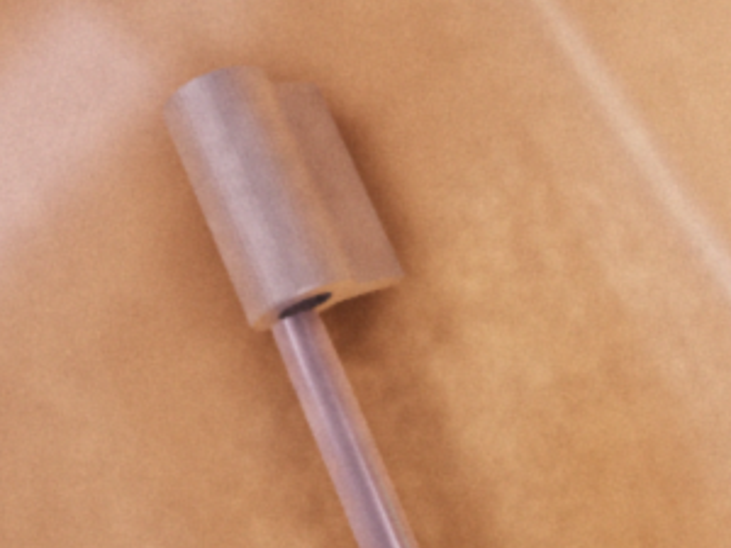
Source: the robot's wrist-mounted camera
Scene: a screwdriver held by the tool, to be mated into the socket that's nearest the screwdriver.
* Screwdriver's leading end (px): [294, 320]
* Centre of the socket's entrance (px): [305, 305]
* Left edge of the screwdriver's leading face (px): [271, 329]
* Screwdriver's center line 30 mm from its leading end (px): [370, 501]
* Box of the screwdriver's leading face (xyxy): [271, 309, 317, 330]
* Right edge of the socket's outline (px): [333, 293]
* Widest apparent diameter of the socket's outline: 60 px
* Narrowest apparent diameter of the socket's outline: 12 px
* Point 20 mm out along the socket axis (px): [356, 424]
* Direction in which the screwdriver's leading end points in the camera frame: [-0.40, -0.88, 0.25]
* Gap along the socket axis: 1.3 mm
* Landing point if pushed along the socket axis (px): [291, 312]
